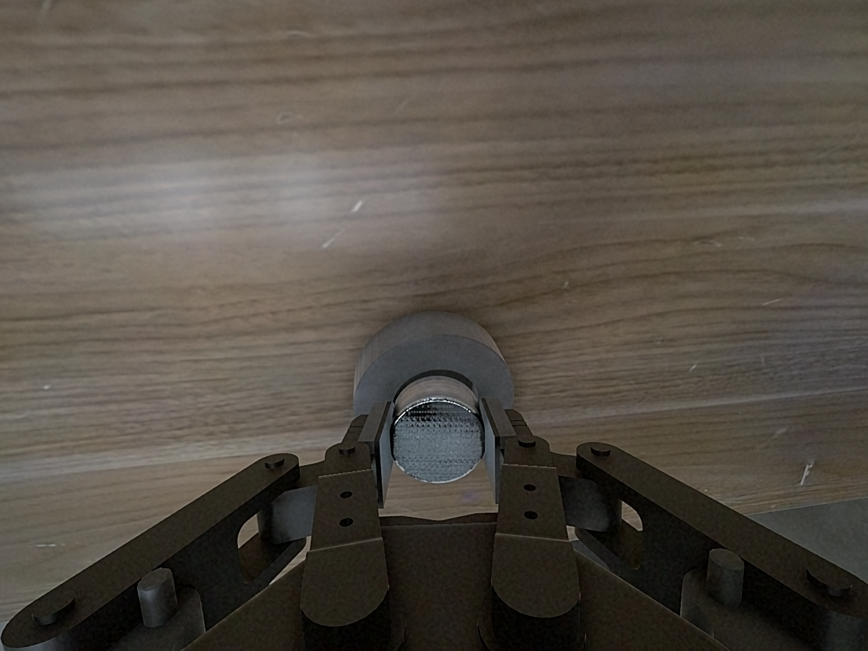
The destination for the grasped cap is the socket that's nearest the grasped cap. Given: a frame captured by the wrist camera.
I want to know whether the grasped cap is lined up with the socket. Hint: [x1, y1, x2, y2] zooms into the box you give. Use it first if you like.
[350, 300, 530, 480]
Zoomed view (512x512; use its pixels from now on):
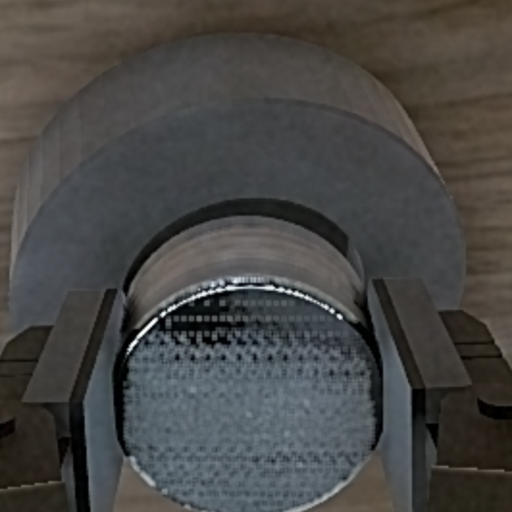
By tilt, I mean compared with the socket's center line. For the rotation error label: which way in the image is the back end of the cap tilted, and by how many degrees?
Left, 5°
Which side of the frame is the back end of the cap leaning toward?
Left
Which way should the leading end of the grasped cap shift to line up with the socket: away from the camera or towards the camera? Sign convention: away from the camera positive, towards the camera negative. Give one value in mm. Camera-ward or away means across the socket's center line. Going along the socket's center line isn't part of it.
3.5
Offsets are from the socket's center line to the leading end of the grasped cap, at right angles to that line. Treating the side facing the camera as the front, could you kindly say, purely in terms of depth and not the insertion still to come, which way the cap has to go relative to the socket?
Toward the back
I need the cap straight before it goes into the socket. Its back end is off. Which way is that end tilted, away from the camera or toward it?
Toward the camera.
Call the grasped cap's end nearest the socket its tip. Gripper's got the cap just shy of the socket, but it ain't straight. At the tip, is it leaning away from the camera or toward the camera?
Away
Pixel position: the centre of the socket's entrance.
(243, 300)
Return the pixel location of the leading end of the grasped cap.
(246, 331)
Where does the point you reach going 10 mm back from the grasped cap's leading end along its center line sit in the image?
(247, 369)
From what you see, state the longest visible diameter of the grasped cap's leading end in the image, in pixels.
250
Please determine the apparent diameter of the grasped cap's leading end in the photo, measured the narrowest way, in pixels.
223
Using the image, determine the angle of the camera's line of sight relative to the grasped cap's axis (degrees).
29
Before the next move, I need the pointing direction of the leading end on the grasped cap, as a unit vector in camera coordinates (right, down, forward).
[-0.01, -0.29, 0.96]
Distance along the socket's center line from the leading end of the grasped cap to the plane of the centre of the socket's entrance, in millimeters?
10.7 mm
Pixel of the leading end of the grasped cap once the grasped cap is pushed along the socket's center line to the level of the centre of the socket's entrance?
(235, 283)
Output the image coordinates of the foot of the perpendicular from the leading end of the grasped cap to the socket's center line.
(254, 348)
